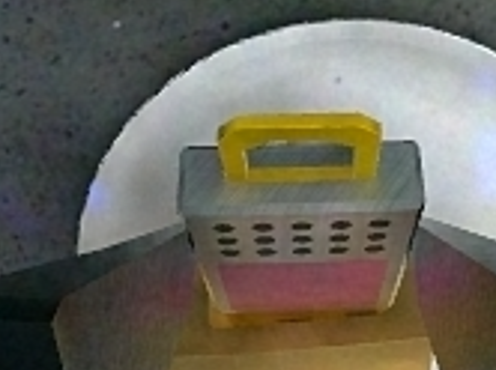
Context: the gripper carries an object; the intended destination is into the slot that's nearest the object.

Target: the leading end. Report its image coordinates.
(303, 286)

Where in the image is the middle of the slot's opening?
(295, 294)

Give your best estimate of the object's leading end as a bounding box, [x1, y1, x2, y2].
[215, 257, 392, 314]

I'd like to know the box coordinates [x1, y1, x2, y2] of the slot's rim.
[207, 259, 386, 328]

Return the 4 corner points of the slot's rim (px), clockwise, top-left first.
(209, 274), (381, 259), (386, 313), (207, 328)

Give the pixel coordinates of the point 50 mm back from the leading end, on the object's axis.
(301, 214)

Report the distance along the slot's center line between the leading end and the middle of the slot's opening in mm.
4.9 mm

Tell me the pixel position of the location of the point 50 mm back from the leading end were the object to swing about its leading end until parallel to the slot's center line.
(278, 191)

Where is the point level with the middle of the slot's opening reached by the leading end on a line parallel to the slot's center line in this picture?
(305, 293)

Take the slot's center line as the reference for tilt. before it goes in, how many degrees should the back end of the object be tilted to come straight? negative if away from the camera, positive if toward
-9°

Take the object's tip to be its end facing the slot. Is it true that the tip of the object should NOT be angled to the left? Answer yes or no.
yes

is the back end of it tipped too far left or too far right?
right
